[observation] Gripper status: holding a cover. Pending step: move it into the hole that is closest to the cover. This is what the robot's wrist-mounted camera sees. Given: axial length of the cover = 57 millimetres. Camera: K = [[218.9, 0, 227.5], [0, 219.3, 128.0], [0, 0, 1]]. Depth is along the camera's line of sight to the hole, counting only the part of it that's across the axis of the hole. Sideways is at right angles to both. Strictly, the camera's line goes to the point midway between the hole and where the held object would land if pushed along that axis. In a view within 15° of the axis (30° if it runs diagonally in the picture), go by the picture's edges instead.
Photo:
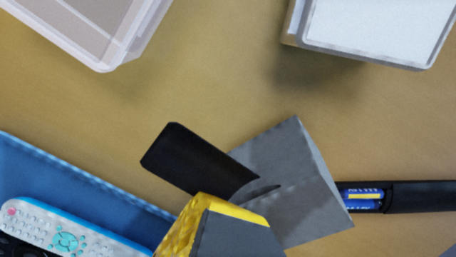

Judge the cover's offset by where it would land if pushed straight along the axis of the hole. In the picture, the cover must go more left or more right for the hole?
More right
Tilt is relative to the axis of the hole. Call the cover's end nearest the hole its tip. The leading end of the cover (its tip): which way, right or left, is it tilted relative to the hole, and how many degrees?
Right, 17°
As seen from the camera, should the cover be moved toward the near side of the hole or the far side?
near
